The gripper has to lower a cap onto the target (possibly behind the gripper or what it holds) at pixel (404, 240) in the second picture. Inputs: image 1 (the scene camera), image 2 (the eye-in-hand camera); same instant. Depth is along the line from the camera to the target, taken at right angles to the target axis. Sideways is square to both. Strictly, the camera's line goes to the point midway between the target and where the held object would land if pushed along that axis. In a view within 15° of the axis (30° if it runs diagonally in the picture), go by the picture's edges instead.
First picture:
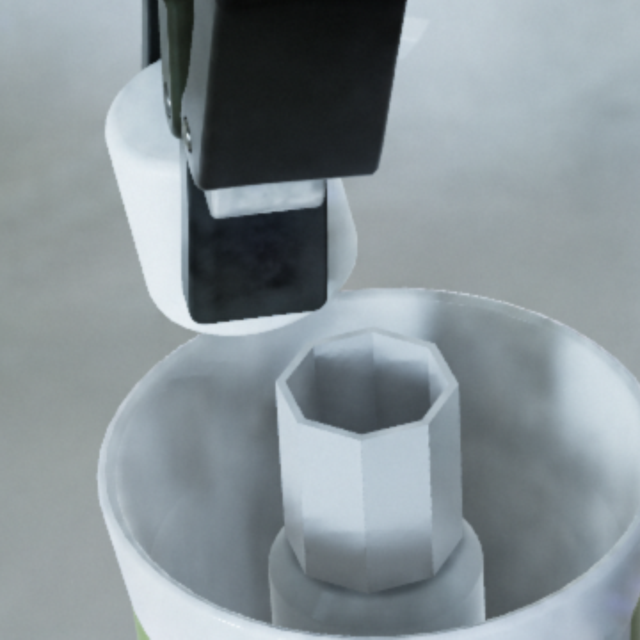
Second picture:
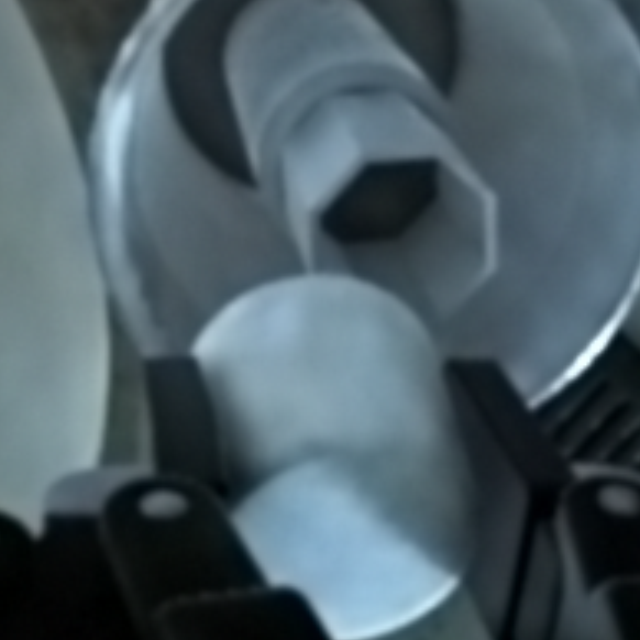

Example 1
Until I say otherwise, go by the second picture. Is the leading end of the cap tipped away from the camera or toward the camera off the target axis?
toward
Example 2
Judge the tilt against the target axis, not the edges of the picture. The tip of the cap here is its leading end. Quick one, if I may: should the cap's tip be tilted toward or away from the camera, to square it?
Away
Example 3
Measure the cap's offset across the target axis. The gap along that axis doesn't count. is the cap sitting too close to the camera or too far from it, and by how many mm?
too far from the camera, 7.0 mm
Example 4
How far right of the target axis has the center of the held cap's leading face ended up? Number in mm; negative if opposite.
-19.5
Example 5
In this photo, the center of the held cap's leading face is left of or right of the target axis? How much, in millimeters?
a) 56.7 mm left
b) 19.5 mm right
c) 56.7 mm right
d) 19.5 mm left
d
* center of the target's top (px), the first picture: x=367, y=382
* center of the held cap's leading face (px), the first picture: x=254, y=269
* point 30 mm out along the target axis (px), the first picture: x=360, y=230
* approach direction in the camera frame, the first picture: [0.05, 0.81, 0.59]
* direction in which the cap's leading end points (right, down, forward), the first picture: [0.21, 0.76, 0.61]
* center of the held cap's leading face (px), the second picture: x=309, y=377
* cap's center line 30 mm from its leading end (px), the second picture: x=340, y=526
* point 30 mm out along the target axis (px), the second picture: x=452, y=325
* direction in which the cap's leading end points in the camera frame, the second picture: [0.02, -0.58, 0.81]
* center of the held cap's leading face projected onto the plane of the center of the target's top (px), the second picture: x=296, y=333
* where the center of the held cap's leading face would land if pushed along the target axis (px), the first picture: x=259, y=342
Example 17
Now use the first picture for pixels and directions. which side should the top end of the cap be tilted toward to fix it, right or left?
right
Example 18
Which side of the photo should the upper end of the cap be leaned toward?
The right.
